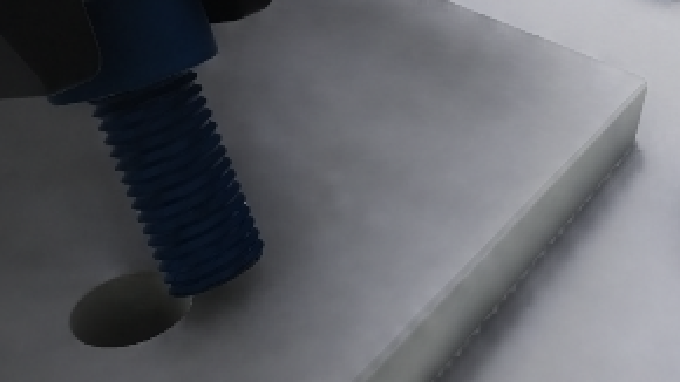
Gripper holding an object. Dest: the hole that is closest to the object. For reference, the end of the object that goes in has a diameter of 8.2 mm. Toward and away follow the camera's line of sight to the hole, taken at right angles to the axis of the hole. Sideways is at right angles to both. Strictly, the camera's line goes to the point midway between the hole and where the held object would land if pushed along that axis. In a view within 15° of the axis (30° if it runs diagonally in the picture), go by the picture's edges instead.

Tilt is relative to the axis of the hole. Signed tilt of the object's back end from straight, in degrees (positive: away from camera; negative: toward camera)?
+23°
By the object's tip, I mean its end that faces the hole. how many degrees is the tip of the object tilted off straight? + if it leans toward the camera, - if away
+23°
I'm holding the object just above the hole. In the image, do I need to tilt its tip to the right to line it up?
No
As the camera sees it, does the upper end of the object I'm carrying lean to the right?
No
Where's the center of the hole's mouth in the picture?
(133, 305)
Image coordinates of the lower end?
(219, 271)
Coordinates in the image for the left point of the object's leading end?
(168, 293)
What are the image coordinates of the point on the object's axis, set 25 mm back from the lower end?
(118, 26)
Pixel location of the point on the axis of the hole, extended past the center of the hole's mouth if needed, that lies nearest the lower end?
(132, 277)
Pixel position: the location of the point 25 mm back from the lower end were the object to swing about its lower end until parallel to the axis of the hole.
(220, 43)
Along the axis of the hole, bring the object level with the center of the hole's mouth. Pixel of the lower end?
(219, 298)
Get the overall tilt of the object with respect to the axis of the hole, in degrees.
28 deg
